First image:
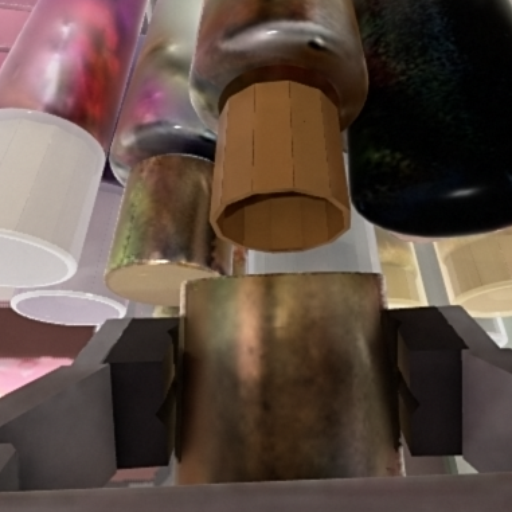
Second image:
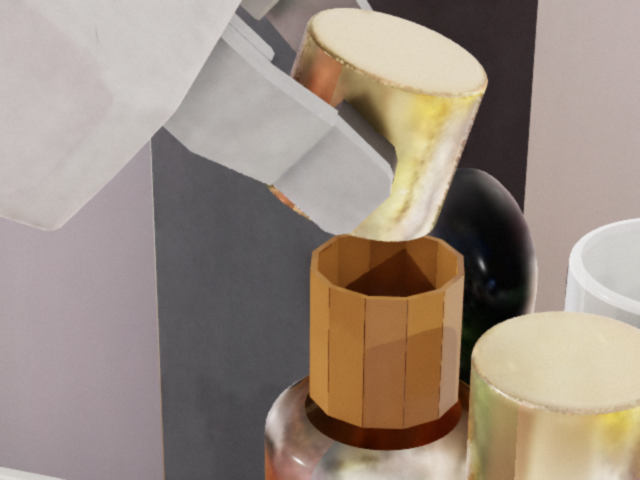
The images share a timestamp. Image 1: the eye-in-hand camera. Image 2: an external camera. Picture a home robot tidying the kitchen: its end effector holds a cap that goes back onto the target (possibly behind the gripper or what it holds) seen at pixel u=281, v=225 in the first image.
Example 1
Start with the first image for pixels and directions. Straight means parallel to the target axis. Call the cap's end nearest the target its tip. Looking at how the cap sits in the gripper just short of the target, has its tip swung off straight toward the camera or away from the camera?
Its tip has swung 17° toward the camera.
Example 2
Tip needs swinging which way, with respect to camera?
Away from the camera.
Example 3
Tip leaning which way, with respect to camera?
Toward the camera.
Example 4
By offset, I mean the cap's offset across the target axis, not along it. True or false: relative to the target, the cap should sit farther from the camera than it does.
True
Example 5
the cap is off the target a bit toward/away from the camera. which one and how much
toward, 8.9 mm
